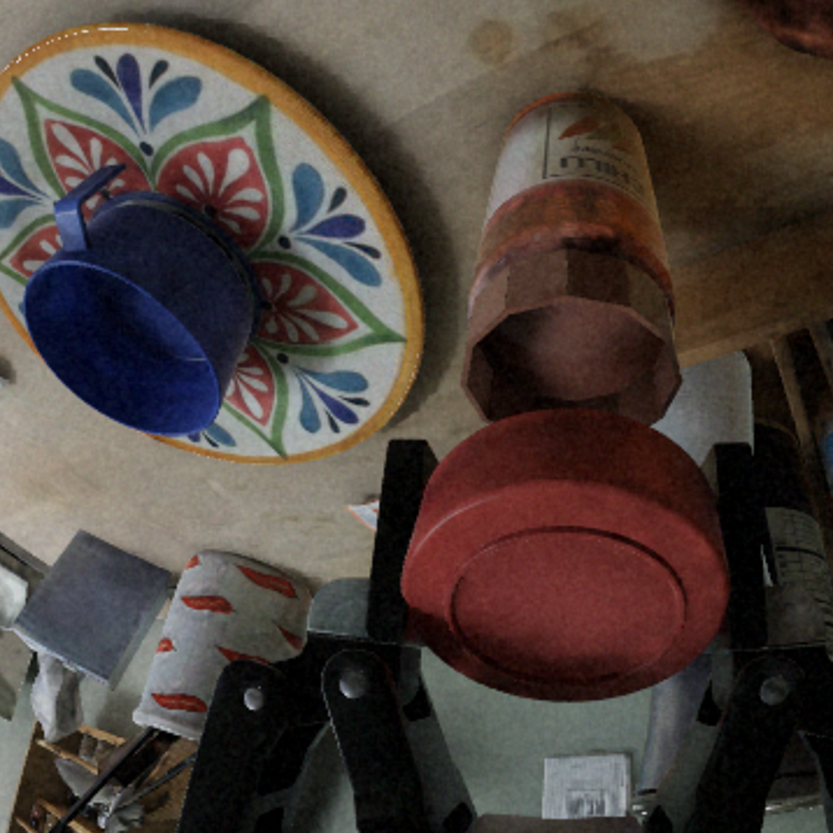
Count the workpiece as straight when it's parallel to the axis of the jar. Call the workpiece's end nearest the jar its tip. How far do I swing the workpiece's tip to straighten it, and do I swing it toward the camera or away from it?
20°, toward the camera
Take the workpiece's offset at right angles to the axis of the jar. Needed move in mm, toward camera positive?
2.5 mm
